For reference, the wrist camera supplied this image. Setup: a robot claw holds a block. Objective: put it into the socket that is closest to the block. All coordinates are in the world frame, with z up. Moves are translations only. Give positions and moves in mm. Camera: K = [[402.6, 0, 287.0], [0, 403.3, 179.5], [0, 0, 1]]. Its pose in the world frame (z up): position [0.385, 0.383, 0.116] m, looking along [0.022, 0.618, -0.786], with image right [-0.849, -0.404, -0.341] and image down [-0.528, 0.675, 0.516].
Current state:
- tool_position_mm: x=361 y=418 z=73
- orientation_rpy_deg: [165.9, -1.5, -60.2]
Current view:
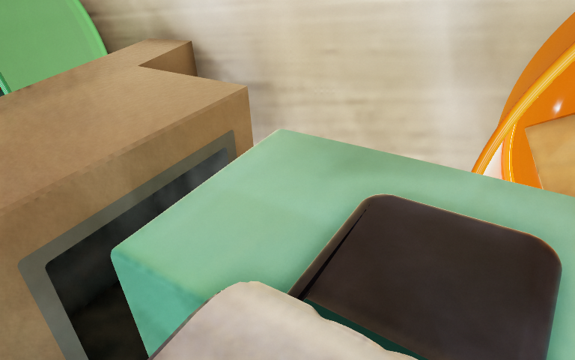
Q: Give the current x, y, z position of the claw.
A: x=361 y=418 z=73
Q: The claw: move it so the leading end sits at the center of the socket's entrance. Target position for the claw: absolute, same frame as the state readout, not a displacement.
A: x=368 y=434 z=71
